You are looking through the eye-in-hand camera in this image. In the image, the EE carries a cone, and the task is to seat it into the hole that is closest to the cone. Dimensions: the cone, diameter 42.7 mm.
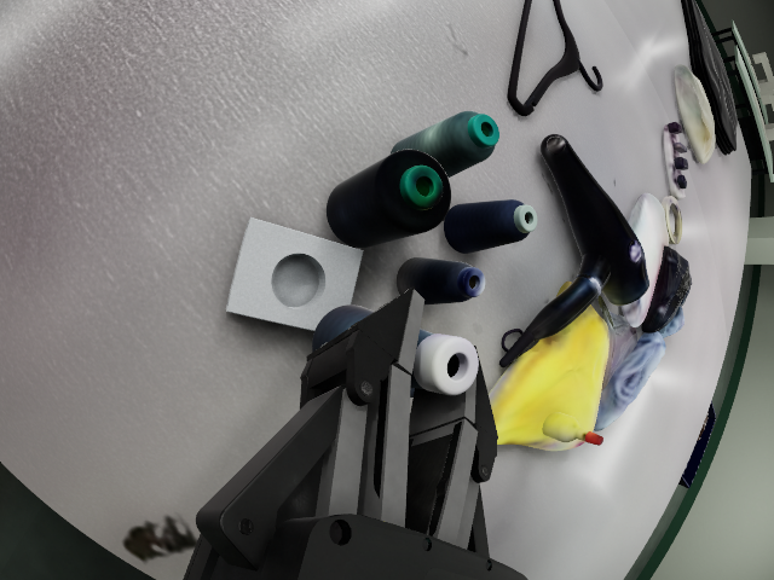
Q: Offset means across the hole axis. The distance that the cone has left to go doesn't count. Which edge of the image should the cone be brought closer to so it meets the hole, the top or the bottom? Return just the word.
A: top
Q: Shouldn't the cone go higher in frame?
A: Yes
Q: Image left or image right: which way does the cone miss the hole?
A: Image right
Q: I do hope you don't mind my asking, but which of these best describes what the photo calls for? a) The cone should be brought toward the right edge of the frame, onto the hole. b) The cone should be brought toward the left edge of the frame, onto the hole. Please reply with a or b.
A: b
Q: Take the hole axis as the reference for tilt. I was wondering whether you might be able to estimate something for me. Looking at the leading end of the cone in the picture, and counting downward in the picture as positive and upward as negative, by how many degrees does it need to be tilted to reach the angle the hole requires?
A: -4°
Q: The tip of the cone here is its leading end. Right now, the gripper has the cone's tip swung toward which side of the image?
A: Left
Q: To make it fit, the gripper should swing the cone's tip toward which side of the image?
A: Right
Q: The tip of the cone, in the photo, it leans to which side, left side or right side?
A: left
